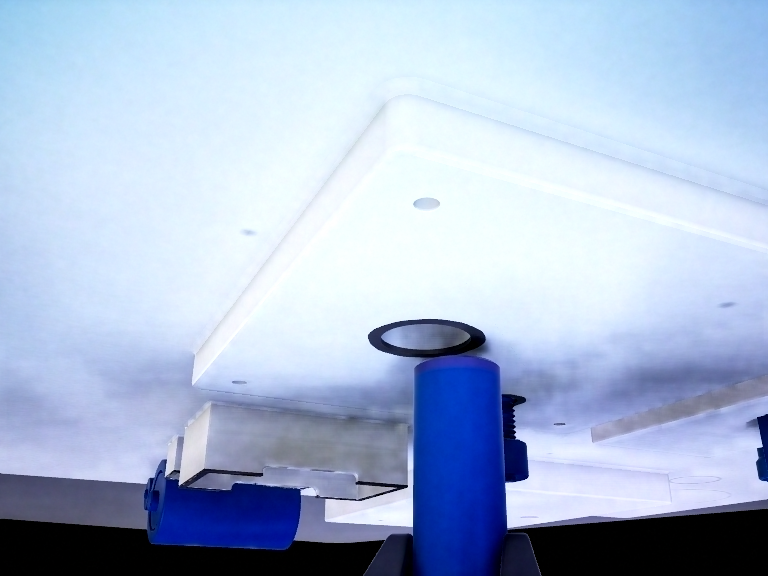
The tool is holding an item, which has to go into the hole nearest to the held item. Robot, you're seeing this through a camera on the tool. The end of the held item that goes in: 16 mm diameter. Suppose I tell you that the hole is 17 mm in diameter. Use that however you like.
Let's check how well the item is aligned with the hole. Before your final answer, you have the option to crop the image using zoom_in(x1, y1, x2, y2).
zoom_in(290, 176, 690, 576)
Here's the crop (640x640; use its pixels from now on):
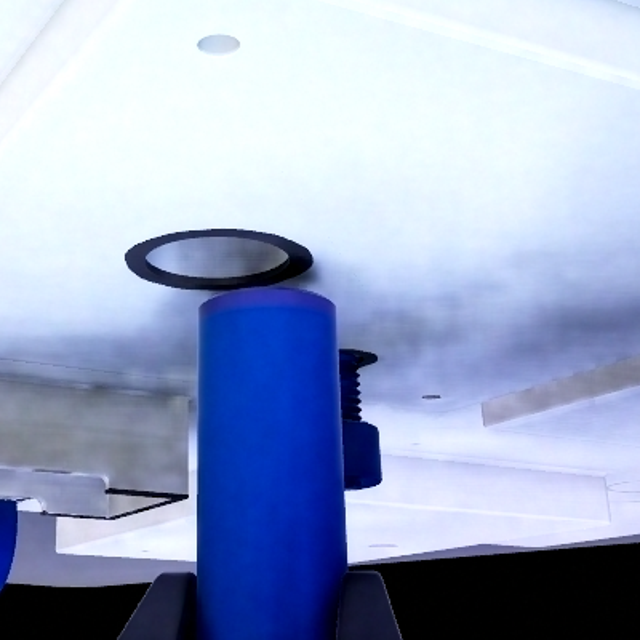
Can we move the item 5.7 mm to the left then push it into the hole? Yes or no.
Yes. It's already straight, so go ahead.
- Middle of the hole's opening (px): (216,262)
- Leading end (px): (266,306)
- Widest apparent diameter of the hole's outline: 144 px
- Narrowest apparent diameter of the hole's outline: 48 px
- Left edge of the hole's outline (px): (143,263)
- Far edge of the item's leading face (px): (265,326)
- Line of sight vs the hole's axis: 71°
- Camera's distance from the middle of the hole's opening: 13.9 cm
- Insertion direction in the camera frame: [0.01, -0.92, 0.40]
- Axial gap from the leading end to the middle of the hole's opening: 5.6 mm
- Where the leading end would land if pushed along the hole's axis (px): (265,261)
